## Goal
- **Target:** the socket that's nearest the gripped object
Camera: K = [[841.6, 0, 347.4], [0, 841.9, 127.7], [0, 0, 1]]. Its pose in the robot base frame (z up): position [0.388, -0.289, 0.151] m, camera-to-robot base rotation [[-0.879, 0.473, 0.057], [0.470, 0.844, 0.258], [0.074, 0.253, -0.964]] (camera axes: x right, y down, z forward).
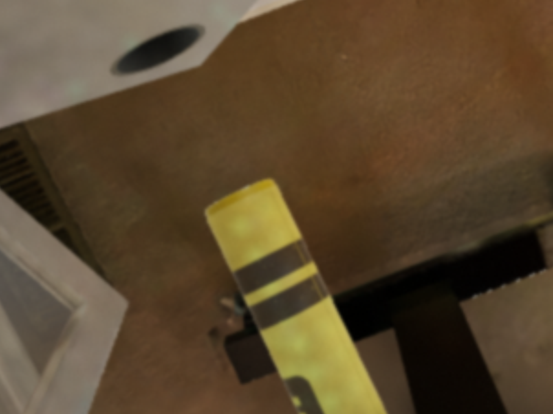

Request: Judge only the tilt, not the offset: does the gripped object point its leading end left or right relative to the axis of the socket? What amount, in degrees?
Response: Right, 1.4 deg
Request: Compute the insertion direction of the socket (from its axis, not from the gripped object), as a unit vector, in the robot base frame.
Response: [0.00, -0.93, -0.36]
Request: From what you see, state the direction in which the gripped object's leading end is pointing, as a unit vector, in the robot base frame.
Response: [-0.03, -0.94, -0.35]
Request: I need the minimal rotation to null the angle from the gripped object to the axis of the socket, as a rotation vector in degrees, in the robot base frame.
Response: [1, -1, 2]
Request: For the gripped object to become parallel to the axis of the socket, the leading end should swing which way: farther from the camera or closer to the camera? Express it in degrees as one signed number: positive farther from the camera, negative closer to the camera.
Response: 0.9
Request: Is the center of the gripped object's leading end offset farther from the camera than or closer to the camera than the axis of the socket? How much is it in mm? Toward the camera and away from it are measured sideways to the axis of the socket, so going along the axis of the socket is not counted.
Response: Farther, 4 mm
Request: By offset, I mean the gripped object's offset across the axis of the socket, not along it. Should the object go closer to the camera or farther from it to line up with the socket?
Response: Closer
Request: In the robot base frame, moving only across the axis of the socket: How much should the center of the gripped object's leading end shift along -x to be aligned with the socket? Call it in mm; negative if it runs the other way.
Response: 0
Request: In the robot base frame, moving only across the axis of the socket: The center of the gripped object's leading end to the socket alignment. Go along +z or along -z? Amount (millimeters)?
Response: +z, 4 mm
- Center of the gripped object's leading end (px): (238, 193)
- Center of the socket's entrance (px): (158, 50)
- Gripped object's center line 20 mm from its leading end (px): (320, 367)
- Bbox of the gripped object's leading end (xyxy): [202, 176, 272, 210]
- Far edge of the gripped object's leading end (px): (239, 196)
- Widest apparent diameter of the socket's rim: 91 px
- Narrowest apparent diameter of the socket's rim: 26 px
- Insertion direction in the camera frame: [-0.47, -0.88, 0.11]
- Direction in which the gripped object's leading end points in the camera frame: [-0.44, -0.89, 0.10]
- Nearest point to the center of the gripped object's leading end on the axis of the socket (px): (230, 193)
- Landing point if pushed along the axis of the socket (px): (168, 57)
